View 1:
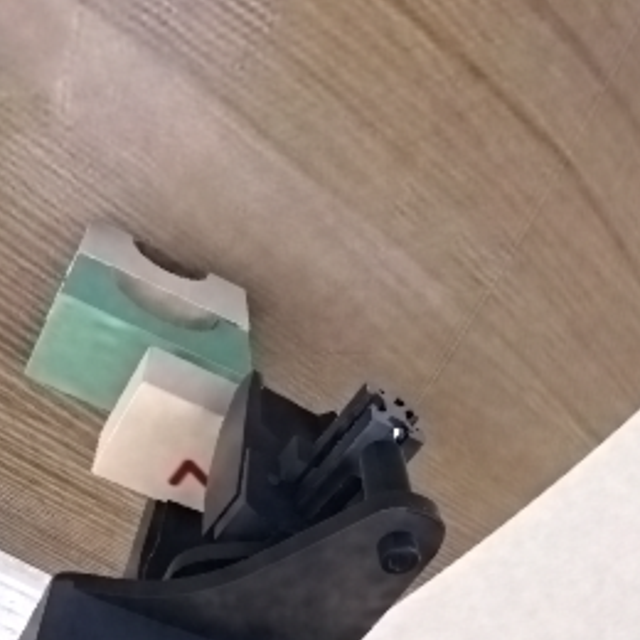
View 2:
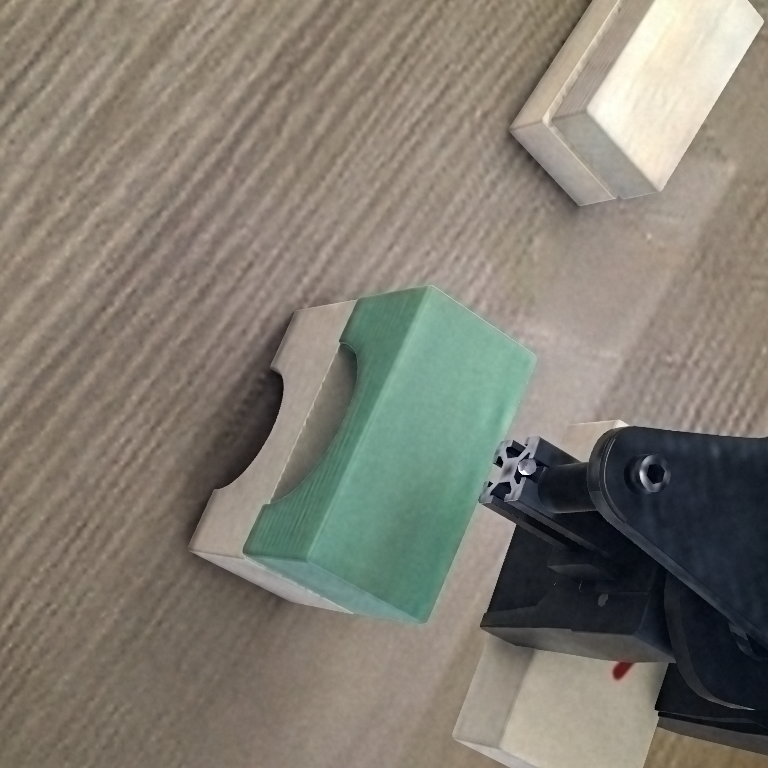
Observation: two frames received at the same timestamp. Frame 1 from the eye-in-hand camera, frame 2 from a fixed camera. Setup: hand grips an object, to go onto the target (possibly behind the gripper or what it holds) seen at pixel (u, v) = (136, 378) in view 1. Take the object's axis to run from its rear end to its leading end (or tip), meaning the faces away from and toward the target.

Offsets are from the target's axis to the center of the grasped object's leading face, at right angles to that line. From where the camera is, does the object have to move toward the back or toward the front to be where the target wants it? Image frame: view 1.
back
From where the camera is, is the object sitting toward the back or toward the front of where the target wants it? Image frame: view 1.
front
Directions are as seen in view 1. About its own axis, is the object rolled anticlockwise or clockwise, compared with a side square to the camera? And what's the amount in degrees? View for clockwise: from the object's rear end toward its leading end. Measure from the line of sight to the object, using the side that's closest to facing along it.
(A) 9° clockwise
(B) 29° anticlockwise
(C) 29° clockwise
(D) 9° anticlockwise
C
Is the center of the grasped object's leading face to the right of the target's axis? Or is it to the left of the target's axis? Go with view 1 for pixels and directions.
right
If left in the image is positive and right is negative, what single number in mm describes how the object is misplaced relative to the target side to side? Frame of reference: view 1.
-27.3 mm
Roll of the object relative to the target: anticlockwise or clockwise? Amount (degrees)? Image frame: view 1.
0°
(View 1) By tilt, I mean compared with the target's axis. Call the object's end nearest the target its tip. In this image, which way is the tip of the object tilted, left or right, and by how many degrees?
Right, 3 degrees
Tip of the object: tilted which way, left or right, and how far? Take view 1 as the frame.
3° to the right
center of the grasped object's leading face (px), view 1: (238, 439)
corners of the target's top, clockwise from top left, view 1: (59, 291), (254, 381), (204, 453), (21, 376)
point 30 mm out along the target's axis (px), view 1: (127, 445)
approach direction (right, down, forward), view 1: [-0.10, -0.53, 0.84]
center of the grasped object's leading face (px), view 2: (570, 609)
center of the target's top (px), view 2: (430, 453)
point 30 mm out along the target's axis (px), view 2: (520, 455)
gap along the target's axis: 35.7 mm
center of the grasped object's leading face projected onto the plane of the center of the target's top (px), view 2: (458, 591)
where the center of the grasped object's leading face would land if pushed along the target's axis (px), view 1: (232, 360)
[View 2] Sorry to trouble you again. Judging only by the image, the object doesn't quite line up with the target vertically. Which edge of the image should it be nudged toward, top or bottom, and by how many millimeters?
Top, 26.6 mm
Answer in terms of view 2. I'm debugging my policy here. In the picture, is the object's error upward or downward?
Downward
